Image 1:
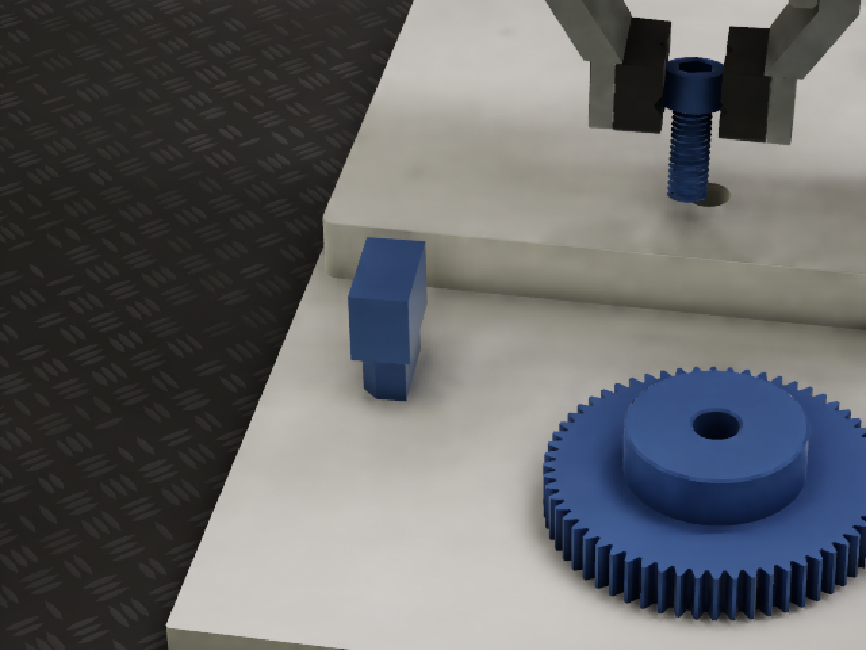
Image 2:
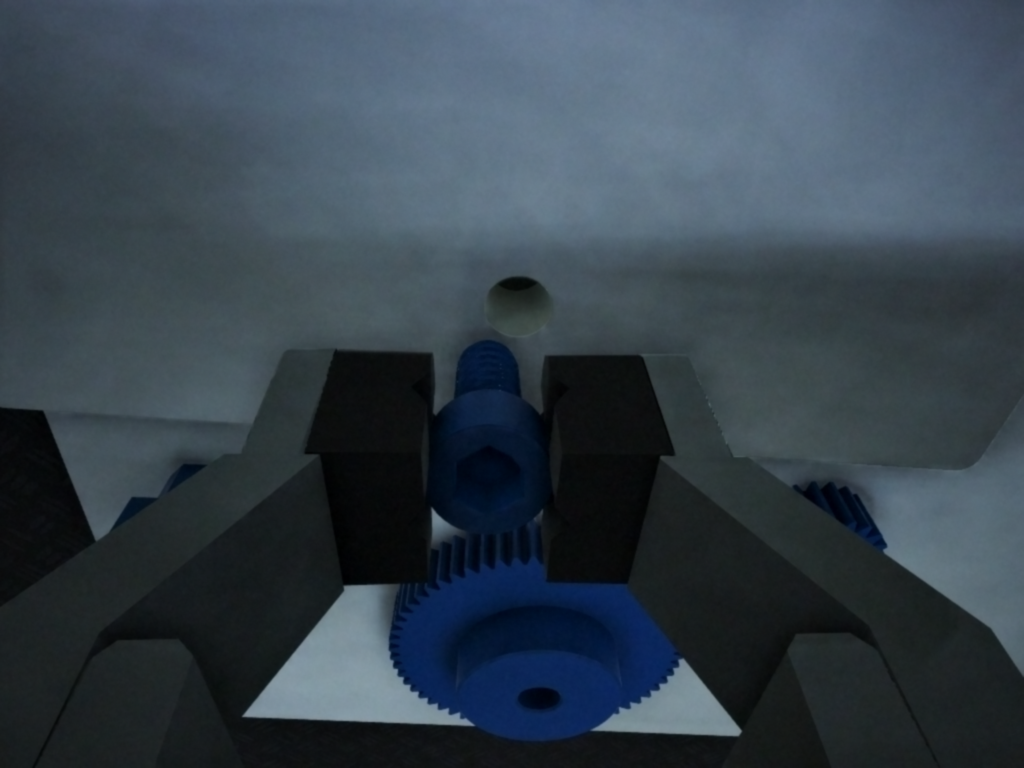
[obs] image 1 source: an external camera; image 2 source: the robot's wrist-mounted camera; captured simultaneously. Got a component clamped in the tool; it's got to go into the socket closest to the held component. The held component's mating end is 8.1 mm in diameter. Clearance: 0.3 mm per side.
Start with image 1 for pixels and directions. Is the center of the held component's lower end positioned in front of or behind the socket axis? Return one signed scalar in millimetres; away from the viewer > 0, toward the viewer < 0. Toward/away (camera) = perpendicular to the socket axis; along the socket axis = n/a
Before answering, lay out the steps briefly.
Image 1: leading end at [687, 196], socket at [708, 194]
Image 2: leading end at [487, 368], socket at [518, 308]
Let g be the gap along the axis, d the offset away from image 1's camera, and s the offset to the right in image 1
s ≈ -4.3 mm
In image 1 it looks -0.5 mm out along the axis: 0.84 g + 0.55 d = -0.5
In image 2 it looks 7.9 mm out along the axis: 0.48 g - 0.87 d + 0.01 s = 7.9
Solving: g = 4.0 mm, d = -6.9 mm
Answer: -6.9
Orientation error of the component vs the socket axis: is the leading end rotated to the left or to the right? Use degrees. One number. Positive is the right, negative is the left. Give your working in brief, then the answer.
Leading end at [687, 196]
20 mm back along its center line: [693, 103]
If it were straight, that would be at [689, 111]
The difference has a component of 3.3 px to the right
At about 5.04 px/mm, that's 3.3 / 5.04 = 0.7 mm
Its tail end leans asin(0.7 / 20) = 2° that way, so its leading end points to the left
Answer: -2
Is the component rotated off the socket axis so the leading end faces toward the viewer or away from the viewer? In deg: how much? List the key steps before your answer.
If it were straight, the component would be seen about 57° from end-on
It's seen about 68° from end-on
Its tail end leans 68 - 57 = 11° away from the viewer, so its leading end points toward the viewer
Answer: Toward, 11 deg
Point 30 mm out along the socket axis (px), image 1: [712, 67]
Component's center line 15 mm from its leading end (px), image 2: [488, 420]
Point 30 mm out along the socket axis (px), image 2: [523, 461]
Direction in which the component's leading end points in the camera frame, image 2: [-0.04, -0.41, 0.91]
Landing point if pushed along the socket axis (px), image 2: [488, 353]
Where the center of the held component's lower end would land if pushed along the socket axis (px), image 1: [686, 212]
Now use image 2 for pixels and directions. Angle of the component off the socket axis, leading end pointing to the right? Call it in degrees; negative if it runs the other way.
-1
